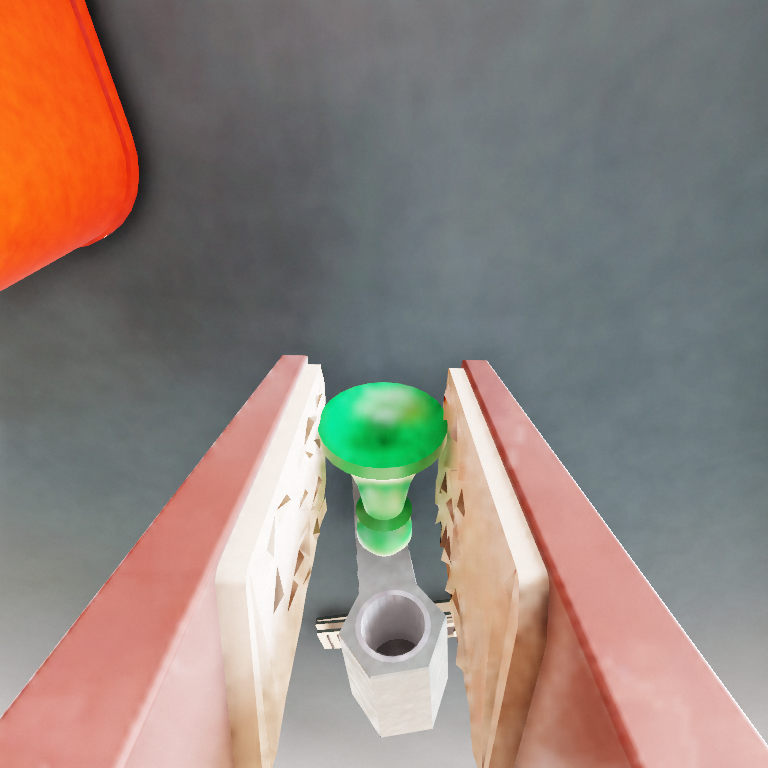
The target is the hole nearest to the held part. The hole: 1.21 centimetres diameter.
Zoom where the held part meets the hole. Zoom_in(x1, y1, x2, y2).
zoom_in(200, 360, 580, 740)
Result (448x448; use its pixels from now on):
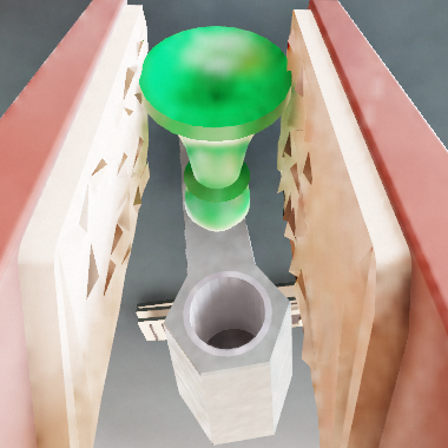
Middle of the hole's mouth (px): [227, 311]
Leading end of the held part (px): [217, 216]
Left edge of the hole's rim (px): [189, 316]
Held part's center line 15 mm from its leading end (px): [216, 141]
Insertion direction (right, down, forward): [0.08, 0.84, 0.54]
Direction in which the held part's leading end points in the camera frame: [0.01, 0.80, 0.59]
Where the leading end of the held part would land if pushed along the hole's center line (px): [228, 311]
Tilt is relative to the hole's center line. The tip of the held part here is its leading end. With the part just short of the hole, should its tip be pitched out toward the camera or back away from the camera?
Out toward the camera
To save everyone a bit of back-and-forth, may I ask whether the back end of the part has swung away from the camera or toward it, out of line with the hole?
Toward
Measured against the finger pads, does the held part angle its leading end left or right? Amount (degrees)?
2 degrees right
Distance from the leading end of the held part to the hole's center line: 0.2 mm
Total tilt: 5 degrees
